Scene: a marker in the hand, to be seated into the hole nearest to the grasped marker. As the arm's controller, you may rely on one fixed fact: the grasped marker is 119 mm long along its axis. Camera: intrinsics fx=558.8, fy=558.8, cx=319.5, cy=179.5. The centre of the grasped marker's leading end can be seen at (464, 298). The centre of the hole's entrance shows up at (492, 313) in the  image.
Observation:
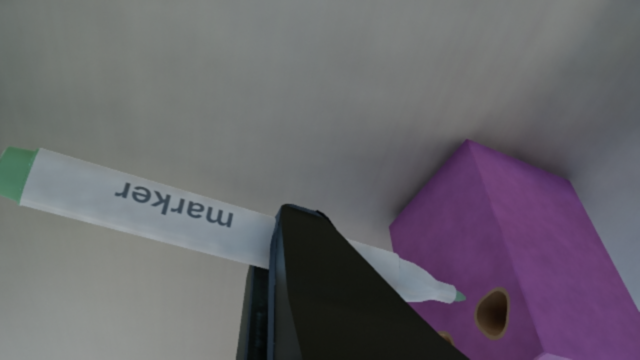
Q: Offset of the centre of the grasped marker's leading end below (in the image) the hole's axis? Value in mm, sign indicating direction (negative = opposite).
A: -1.9
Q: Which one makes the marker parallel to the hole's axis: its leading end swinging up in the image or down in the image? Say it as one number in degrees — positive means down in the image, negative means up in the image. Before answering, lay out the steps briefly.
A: Leading end at (464, 298)
50 mm back along its center line: (304, 253)
If it were straight, that would be at (304, 252)
The difference has a component of 1.0 px down in the image
At about 4.07 px/mm, that's 1.0 / 4.07 = 0.2 mm
Its tail end leans asin(0.2 / 50) = 0° that way
Answer: 0
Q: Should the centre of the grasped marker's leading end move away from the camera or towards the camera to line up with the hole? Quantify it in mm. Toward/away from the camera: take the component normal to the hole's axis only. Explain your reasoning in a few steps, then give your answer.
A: Leading end at (464, 298), hole at (492, 313)
Gap along the axis ≈ 13.7 mm
Pushed straight in, it lands at (502, 309)
Its miss has a component of 8.9 px towards the camera
Scale that way ≈ 2.4 px/mm
Offset = 8.9 / 2.4 = 3.7 mm
Answer: 3.7 mm away
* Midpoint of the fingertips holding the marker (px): (314, 241)
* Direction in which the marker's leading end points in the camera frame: [0.89, 0.30, 0.35]
